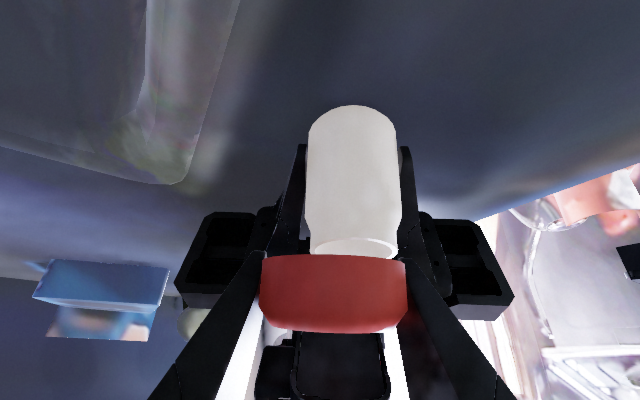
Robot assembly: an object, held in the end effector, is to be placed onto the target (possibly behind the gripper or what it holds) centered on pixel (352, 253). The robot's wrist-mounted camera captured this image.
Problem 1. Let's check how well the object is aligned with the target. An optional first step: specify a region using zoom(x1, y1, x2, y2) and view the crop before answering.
zoom(120, 60, 450, 390)
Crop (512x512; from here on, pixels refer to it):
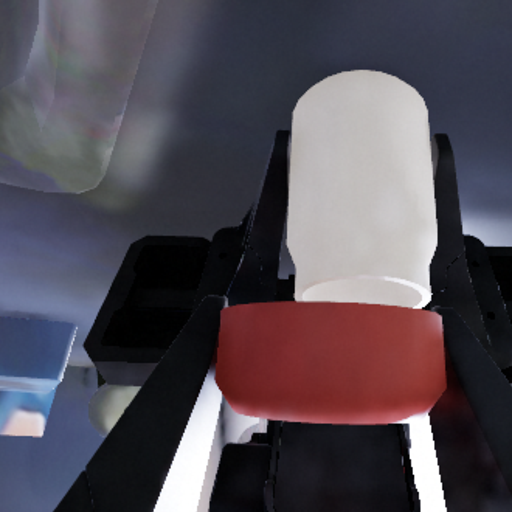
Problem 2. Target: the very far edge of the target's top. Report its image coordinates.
[359, 317]
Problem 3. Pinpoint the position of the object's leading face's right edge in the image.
[439, 319]
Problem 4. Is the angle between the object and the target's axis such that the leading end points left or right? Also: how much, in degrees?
0°
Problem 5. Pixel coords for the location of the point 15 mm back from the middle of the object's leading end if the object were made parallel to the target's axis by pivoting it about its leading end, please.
[327, 400]
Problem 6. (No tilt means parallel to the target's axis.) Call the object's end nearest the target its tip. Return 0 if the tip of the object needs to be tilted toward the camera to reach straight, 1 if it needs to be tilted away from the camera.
1
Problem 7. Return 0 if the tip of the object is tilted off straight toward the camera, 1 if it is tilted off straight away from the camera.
0
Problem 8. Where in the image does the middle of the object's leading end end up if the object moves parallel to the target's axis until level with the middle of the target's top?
[330, 264]
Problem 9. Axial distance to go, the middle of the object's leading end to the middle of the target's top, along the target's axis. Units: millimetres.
10.9 mm
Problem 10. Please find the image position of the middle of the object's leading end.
[329, 317]
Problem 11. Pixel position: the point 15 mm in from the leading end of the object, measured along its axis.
[328, 400]
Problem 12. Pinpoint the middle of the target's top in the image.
[361, 299]
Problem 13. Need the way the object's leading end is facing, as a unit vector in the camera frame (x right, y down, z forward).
[0.03, -0.94, 0.33]
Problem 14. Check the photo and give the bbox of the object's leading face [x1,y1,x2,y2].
[219, 301, 441, 327]
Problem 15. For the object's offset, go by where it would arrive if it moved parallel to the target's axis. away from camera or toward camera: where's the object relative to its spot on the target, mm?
toward camera, 23.2 mm
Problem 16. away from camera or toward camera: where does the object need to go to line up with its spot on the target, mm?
away from camera, 23.2 mm
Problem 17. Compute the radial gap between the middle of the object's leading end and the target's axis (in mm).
24.2 mm
